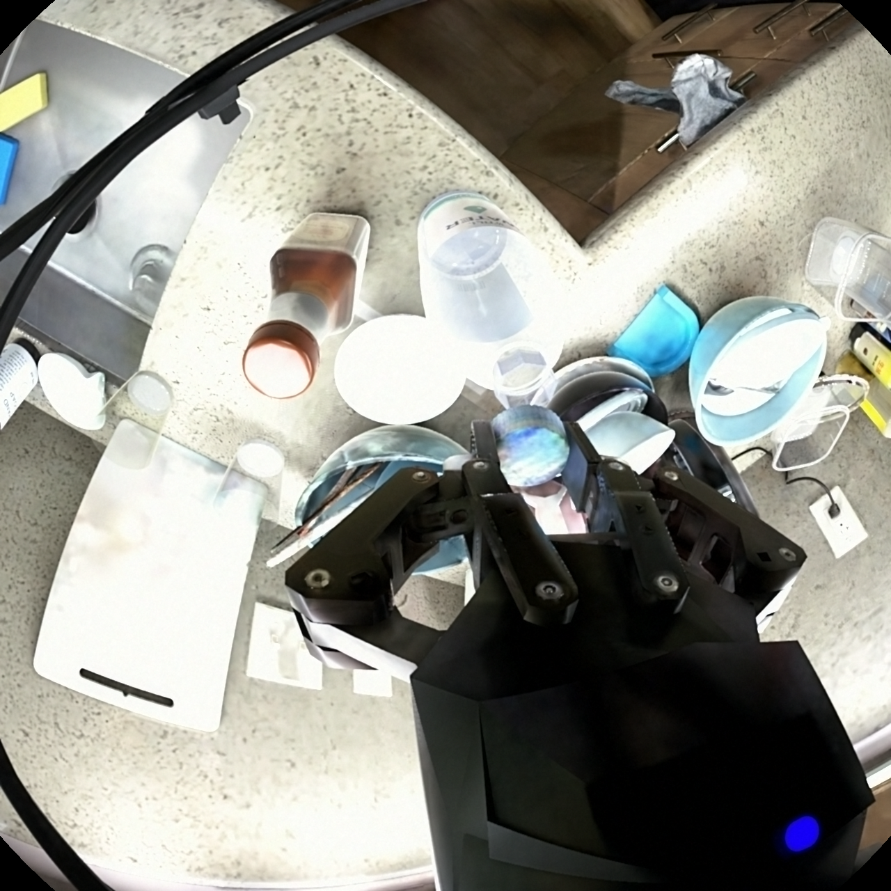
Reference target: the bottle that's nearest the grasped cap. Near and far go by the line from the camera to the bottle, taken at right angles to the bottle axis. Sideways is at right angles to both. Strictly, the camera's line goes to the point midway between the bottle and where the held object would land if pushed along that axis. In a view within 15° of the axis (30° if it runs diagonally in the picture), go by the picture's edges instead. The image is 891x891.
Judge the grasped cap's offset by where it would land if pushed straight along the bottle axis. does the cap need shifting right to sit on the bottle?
yes

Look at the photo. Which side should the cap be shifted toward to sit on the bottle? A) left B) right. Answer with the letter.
B

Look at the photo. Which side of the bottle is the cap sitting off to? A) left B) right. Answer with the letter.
A

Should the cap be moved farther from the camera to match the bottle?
No

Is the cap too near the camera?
No

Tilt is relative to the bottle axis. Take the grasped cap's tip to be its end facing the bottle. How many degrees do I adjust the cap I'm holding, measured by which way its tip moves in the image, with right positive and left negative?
-4°

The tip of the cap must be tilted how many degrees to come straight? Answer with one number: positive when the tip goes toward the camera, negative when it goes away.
+6°

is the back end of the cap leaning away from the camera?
no
